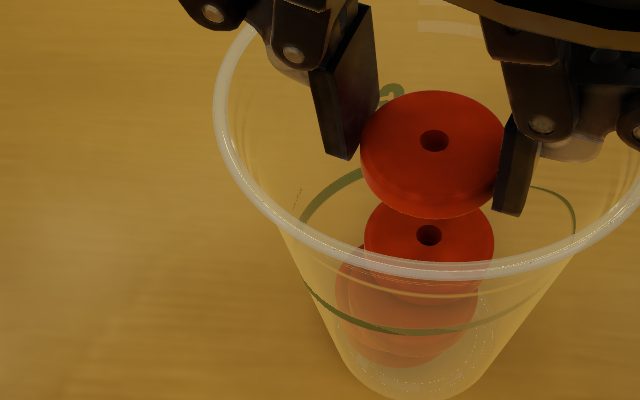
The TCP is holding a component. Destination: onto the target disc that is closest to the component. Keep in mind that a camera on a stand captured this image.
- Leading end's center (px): (432, 163)
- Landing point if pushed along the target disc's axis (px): (426, 225)
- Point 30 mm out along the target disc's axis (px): (436, 168)
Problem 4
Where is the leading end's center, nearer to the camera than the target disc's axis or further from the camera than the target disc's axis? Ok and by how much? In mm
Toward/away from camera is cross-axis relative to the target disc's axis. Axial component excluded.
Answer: 3 mm further
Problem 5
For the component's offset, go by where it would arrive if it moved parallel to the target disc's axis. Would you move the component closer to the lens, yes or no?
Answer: Yes
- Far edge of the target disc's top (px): (434, 184)
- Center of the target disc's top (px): (429, 234)
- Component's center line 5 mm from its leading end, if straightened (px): (433, 150)
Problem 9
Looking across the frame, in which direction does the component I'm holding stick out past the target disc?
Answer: To the left.
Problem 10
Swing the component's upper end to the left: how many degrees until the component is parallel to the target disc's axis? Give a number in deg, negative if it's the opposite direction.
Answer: 0
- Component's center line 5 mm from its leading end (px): (433, 151)
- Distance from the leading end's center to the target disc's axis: 3 mm
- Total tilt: 1°
